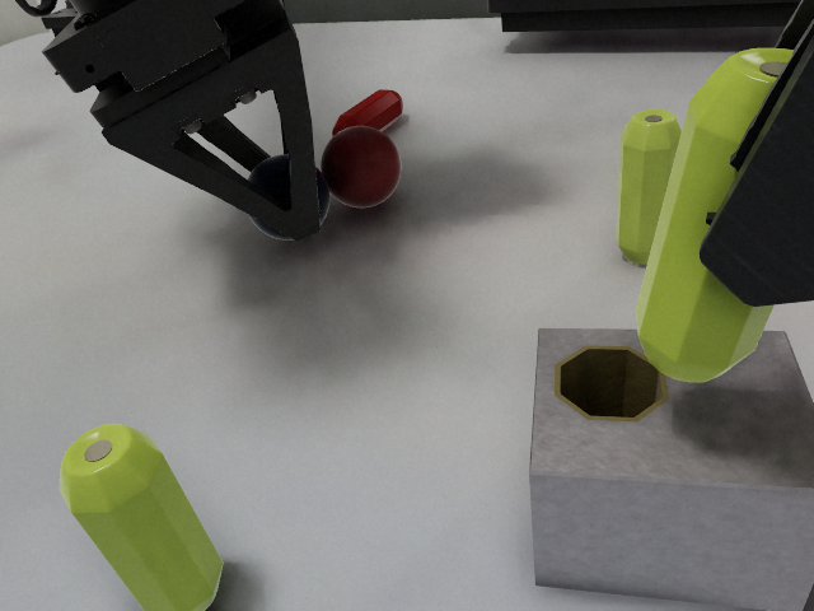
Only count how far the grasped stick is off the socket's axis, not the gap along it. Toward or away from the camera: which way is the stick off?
Toward the camera
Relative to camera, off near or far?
Near
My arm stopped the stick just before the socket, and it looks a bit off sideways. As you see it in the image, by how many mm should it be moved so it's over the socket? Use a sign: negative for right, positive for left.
+12.8 mm
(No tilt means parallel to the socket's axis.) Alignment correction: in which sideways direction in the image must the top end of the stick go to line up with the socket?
Left
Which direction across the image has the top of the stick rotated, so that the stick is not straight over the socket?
Right
